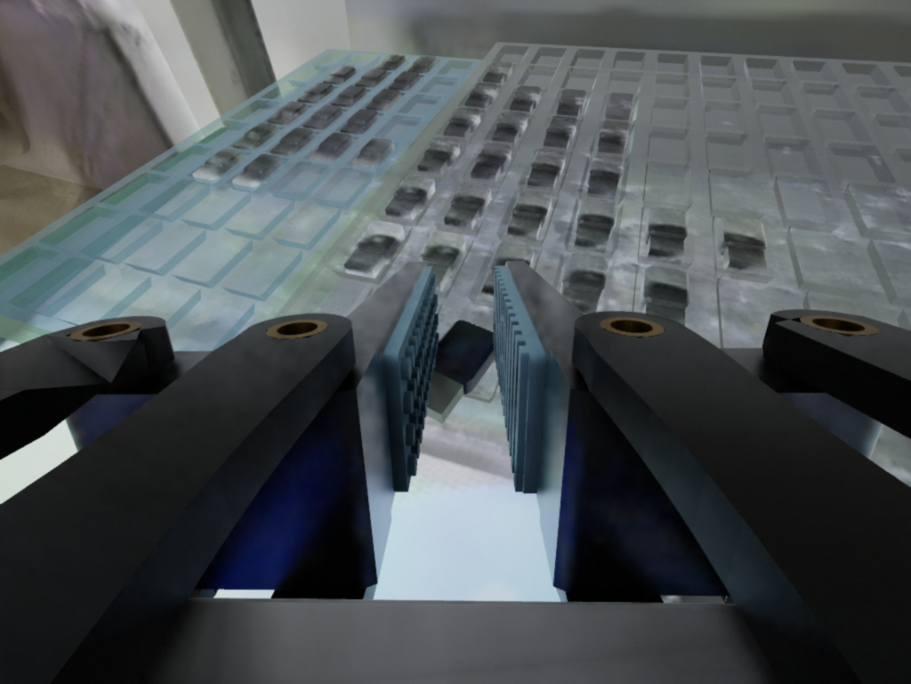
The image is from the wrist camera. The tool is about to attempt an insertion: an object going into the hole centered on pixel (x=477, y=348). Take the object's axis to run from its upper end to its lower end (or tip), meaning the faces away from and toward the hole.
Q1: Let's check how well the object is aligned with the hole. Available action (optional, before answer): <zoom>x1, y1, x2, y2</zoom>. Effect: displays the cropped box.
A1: <zoom>240, 200, 660, 620</zoom>
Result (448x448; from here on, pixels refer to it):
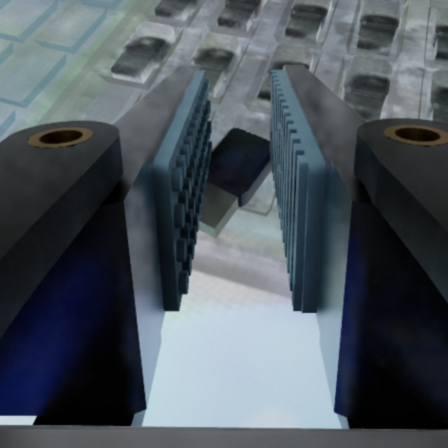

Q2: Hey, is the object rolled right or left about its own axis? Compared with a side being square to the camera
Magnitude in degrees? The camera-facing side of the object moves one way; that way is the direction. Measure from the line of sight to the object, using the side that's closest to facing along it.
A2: left, 36°

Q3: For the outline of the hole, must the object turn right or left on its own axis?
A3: right

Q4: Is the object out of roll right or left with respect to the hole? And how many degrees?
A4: left, 14°

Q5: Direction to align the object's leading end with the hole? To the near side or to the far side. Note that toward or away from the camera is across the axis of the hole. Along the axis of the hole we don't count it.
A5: far side

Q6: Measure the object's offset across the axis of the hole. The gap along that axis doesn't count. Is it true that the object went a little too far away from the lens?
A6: No
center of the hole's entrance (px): (253, 157)
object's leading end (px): (227, 187)
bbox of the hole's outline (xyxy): [201, 111, 299, 213]
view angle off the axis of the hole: 39°
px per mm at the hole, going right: 3.4
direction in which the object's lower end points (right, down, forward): [0.04, 0.65, 0.76]

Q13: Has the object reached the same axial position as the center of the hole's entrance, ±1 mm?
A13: no
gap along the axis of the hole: 10 mm
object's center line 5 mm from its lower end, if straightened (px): (226, 176)
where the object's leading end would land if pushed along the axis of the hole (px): (229, 209)
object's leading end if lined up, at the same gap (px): (253, 135)
